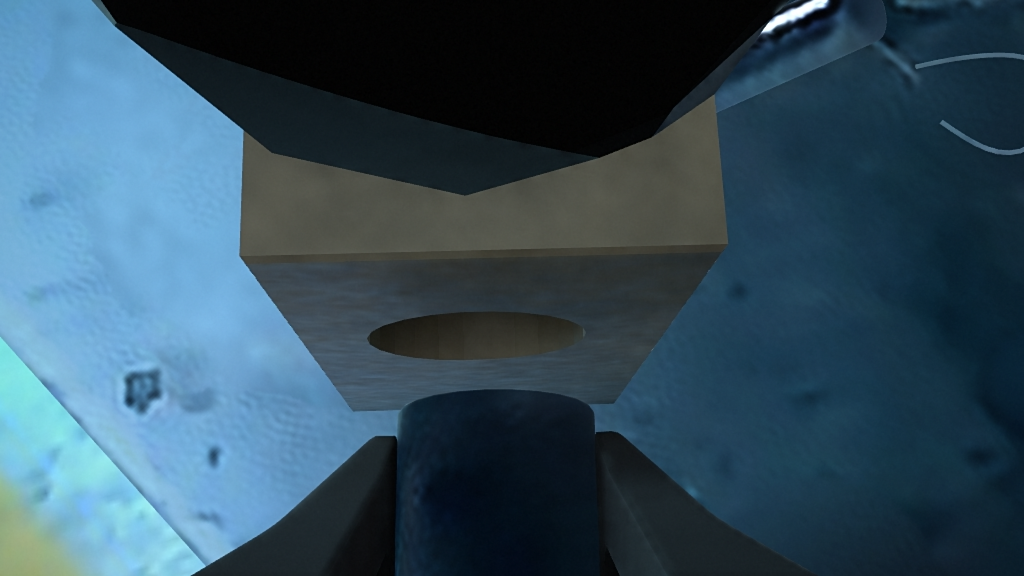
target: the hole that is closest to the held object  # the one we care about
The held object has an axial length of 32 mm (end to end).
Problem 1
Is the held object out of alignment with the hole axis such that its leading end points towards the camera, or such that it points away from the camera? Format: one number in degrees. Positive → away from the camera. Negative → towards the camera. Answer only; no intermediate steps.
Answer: 4

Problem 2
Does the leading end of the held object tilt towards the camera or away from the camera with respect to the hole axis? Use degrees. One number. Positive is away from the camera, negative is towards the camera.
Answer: 4

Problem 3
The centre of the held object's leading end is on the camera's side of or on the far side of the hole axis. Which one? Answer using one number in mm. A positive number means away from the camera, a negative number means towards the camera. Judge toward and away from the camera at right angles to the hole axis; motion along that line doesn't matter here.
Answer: -7.7

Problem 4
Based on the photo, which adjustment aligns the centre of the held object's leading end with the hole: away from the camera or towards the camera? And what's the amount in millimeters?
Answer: away, 7.7 mm

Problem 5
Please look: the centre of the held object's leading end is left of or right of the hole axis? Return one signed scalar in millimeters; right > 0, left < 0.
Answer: 2.2

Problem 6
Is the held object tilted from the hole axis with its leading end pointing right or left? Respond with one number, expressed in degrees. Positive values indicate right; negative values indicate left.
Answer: 1

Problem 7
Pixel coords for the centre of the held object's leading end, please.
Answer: (496, 411)

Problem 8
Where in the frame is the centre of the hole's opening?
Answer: (476, 338)

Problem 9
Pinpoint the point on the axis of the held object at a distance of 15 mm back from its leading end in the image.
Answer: (497, 536)

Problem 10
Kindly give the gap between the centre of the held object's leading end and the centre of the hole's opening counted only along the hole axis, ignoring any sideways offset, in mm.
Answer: 11.0 mm

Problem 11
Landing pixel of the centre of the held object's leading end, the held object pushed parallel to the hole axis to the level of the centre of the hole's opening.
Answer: (493, 324)
